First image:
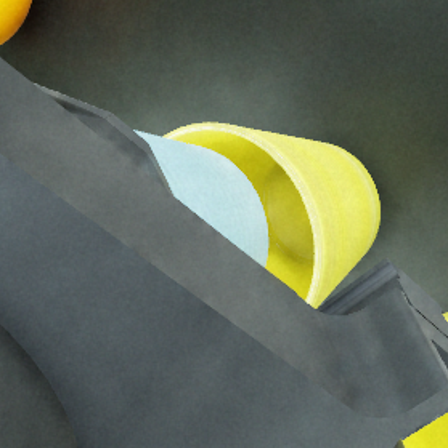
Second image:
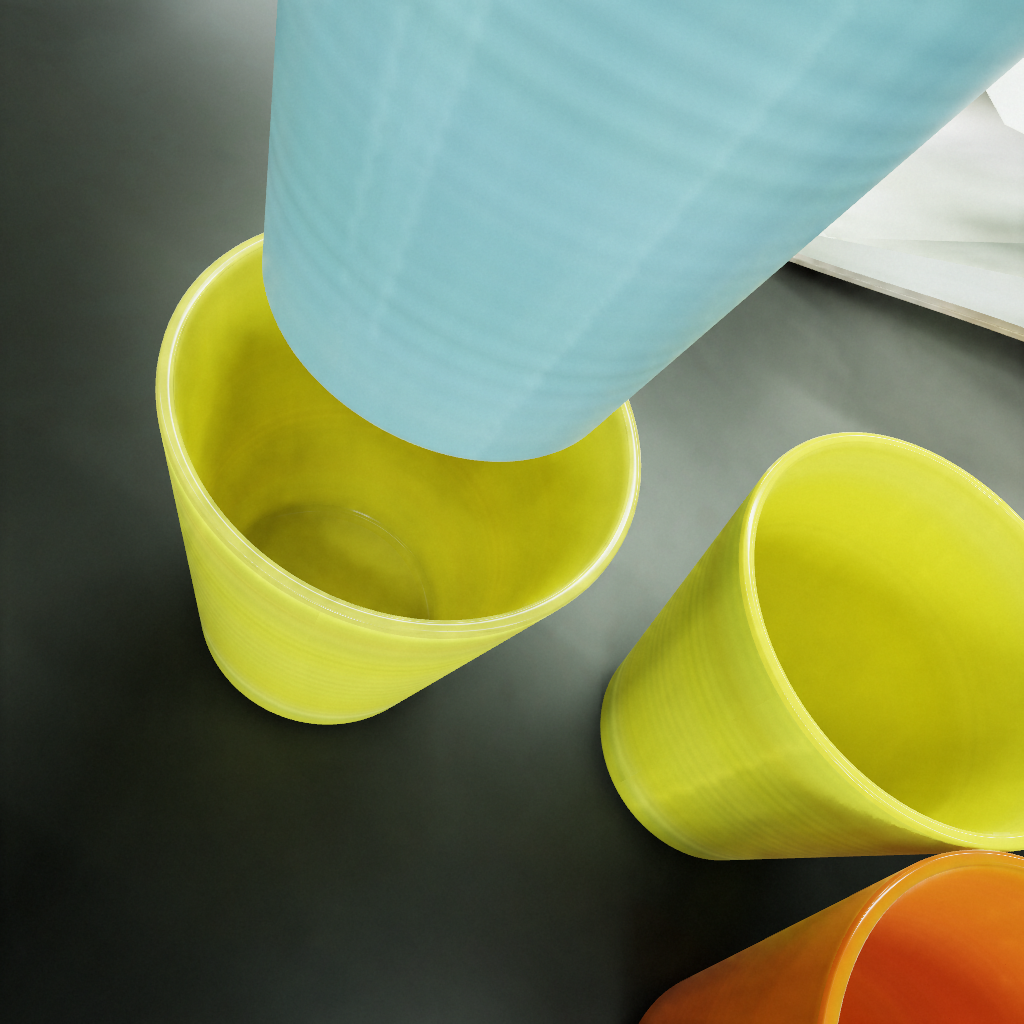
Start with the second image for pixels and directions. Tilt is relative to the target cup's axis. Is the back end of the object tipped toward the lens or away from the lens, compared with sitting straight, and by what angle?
Away from the lens, 4°
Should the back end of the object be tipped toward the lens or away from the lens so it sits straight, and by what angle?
Toward the lens, 4°
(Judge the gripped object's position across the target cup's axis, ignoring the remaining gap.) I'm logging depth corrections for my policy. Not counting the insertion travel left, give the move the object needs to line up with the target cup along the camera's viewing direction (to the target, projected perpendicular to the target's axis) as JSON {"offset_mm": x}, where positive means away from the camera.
{"offset_mm": -5.5}
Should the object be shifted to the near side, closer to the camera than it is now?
Yes
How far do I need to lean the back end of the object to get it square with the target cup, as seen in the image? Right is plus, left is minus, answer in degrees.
-2°
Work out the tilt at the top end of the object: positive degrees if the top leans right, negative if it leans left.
+2°
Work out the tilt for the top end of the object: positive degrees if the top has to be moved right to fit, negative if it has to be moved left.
-2°
